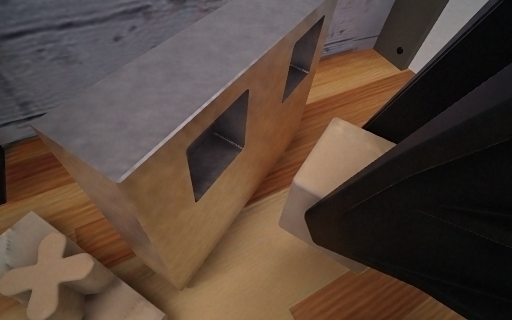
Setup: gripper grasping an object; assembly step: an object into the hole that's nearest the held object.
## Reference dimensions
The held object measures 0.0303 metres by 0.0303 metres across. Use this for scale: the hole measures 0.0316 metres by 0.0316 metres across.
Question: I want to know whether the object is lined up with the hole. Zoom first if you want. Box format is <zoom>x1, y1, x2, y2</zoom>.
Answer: <zoom>100, 0, 370, 270</zoom>
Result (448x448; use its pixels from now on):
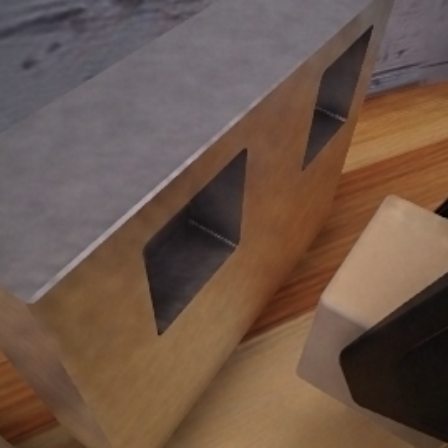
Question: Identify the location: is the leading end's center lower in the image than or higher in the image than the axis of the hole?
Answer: higher
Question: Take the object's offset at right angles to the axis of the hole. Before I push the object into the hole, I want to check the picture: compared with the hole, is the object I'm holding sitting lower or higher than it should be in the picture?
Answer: higher
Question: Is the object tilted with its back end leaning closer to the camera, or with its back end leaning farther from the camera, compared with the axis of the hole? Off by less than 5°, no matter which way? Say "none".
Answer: none
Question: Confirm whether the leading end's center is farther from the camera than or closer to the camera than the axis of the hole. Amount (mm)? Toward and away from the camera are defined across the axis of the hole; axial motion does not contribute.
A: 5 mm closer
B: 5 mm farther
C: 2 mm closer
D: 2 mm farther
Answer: B
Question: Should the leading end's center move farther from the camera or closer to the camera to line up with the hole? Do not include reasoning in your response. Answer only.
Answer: closer
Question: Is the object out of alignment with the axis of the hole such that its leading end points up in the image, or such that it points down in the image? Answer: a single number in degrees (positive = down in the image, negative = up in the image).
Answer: +0.2
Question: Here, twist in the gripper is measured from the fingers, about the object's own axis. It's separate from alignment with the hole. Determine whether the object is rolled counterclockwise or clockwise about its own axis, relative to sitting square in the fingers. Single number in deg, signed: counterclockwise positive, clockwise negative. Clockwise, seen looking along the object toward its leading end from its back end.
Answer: +5.3
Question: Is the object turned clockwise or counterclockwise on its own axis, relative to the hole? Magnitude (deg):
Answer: clockwise, 0.7°
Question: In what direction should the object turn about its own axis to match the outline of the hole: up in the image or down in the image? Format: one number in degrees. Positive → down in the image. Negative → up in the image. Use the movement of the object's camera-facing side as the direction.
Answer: +0.7
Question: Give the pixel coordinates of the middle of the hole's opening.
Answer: (201, 245)
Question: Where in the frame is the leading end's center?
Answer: (338, 286)
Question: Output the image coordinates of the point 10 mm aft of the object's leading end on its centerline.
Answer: (384, 310)
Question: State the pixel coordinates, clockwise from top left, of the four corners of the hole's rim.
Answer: (141, 246), (248, 144), (239, 245), (158, 338)
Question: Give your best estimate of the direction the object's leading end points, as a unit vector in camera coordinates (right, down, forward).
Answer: [-0.85, -0.46, 0.26]
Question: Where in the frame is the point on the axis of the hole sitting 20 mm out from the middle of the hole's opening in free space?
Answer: (285, 292)
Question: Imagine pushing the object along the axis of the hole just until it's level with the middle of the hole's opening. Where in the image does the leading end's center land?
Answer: (223, 223)
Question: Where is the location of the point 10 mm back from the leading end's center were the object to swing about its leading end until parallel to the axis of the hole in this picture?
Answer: (384, 310)
